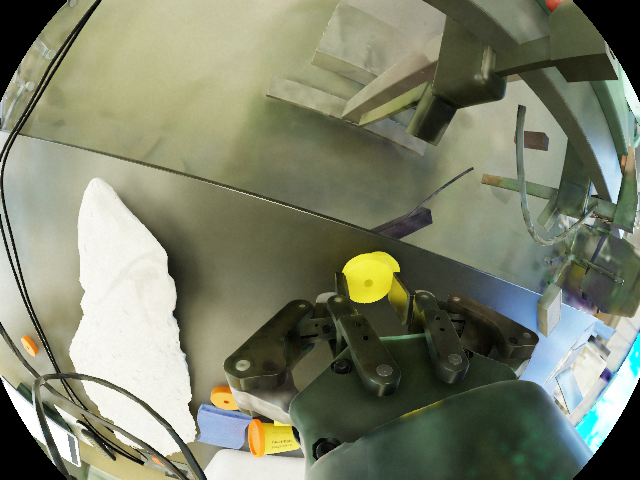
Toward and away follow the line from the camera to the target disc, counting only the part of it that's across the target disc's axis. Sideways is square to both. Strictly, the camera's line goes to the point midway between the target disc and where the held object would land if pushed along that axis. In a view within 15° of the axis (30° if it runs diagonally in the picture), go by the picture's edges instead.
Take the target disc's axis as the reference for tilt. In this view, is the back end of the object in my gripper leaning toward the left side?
Yes

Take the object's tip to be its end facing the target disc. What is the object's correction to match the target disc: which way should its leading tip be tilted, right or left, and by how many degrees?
Left, 11 degrees

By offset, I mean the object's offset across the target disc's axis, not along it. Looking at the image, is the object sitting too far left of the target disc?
Yes

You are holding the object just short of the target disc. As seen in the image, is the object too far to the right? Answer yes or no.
No

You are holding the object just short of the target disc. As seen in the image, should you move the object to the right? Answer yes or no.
Yes

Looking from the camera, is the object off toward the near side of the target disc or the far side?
Near side
